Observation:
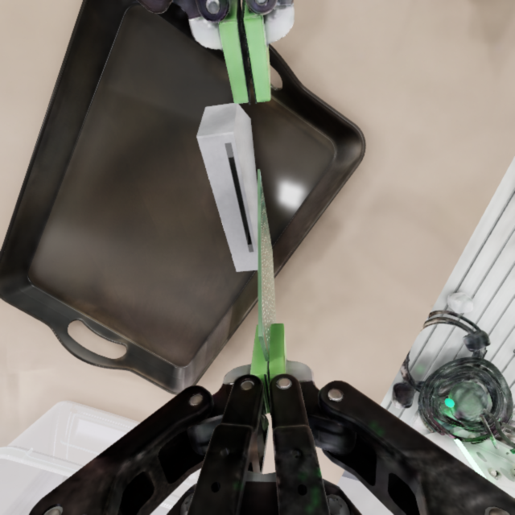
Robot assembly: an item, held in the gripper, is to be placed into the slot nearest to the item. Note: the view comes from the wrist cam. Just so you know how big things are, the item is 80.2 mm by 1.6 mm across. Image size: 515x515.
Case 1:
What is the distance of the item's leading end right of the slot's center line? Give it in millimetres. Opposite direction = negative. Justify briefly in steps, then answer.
Leading end at (266, 216), slot at (241, 206)
Gap along the axis ≈ 5.2 mm
Pushed straight in, it lands at (265, 211)
Its miss has a component of 24.2 px right
Scale that way ≈ 1.3 px/mm
Offset = 24.2 / 1.3 = 18.6 mm
So: 18.6

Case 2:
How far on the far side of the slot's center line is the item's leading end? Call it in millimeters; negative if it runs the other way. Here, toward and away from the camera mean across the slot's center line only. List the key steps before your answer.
Leading end at (266, 216), slot at (241, 206)
Gap along the axis ≈ 5.2 mm
Pushed straight in, it lands at (265, 211)
Its miss has a component of 4.5 px away from the camera
Scale that way ≈ 1.03 px/mm
Offset = 4.5 / 1.03 = 4.4 mm
So: 4.4

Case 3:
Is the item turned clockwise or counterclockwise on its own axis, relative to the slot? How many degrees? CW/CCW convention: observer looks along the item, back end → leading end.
1 degree counterclockwise

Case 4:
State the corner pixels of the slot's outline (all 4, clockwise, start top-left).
(228, 157), (233, 157), (251, 244), (247, 244)

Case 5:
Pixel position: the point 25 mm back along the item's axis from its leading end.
(266, 238)

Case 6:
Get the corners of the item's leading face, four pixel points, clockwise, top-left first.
(257, 169), (259, 168), (272, 252), (270, 252)

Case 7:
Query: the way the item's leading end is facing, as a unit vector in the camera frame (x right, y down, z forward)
[0.00, -0.73, 0.68]

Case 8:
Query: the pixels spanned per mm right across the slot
1.3
